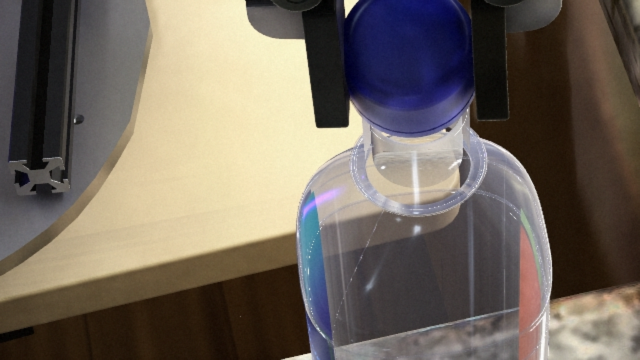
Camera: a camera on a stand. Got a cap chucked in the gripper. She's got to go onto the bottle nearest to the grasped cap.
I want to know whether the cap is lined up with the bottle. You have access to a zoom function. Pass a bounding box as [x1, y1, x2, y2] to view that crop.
[300, 0, 550, 250]
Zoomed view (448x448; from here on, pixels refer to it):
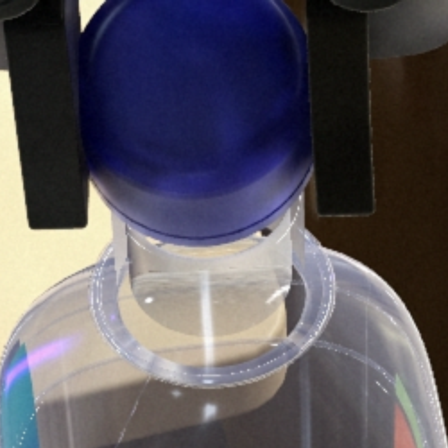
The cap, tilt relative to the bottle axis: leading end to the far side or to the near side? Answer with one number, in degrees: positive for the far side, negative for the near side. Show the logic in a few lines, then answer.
If it were straight, the cap would be seen about 43° from end-on
It's seen about 18° from end-on
Its top leans 43 - 18 = 25° to the near side, so its leading end points to the far side
Answer: 25
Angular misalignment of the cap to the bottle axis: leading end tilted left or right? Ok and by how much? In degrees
Right, 2°
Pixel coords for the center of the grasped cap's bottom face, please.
[200, 131]
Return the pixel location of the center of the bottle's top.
[206, 194]
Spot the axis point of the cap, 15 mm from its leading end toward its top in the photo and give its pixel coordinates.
[194, 94]
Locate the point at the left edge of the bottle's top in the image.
[108, 199]
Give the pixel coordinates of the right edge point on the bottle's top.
[304, 189]
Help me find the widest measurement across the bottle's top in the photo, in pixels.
195 px
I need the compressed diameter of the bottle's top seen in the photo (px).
145 px
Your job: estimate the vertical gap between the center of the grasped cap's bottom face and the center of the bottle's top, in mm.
11.4 mm
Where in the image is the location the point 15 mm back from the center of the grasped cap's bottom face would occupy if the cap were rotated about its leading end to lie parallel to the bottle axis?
[195, 49]
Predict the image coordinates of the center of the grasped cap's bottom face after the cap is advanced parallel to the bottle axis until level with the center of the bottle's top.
[203, 191]
